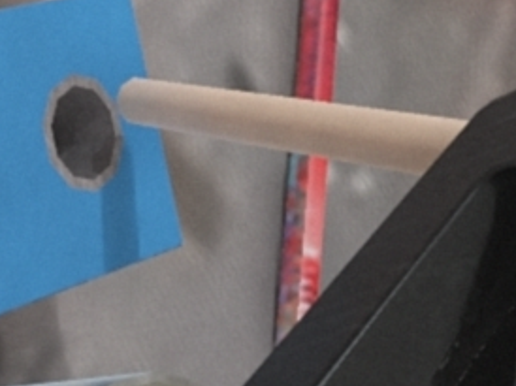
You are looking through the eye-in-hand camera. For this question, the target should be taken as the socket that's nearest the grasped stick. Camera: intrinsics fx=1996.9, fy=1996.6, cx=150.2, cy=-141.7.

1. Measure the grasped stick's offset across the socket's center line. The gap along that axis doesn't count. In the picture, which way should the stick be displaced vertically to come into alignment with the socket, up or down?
Down

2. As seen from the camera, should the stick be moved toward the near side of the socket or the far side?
near

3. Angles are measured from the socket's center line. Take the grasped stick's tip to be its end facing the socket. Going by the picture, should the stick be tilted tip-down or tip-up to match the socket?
tip-down

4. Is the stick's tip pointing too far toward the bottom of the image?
No

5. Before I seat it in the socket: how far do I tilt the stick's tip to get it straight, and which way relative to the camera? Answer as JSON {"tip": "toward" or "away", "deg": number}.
{"tip": "toward", "deg": 28}

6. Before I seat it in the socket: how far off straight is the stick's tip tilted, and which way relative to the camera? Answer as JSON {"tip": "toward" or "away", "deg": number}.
{"tip": "away", "deg": 28}

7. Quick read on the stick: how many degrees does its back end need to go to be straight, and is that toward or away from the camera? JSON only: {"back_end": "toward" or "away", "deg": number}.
{"back_end": "away", "deg": 28}
